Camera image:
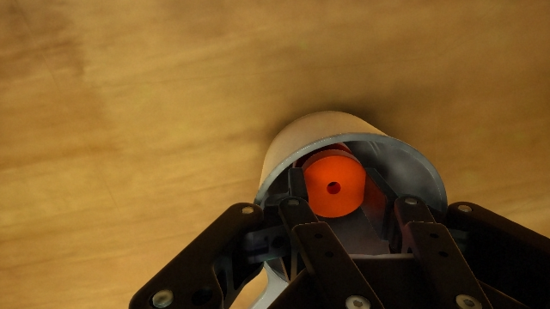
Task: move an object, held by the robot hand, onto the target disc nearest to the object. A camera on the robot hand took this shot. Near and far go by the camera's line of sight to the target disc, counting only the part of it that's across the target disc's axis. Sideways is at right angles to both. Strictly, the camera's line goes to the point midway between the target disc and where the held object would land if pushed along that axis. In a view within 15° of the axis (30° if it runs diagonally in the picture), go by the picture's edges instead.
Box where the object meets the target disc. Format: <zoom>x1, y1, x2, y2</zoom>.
<zoom>260, 130, 390, 260</zoom>
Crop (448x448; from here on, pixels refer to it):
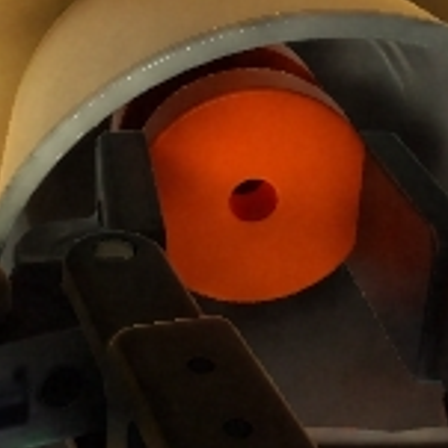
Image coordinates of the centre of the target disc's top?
[226, 149]
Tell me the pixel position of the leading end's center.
[242, 173]
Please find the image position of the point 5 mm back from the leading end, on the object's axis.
[248, 186]
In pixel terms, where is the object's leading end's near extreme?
[201, 74]
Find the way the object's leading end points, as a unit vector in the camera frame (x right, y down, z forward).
[0.00, -0.35, 0.94]
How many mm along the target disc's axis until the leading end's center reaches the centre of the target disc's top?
5.5 mm
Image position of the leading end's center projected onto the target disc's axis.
[233, 164]
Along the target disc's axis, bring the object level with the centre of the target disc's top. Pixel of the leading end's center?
[236, 157]
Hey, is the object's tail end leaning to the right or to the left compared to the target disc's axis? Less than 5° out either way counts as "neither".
neither
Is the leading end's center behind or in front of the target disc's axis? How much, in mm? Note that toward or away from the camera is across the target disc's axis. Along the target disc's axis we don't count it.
Behind, 2.0 mm
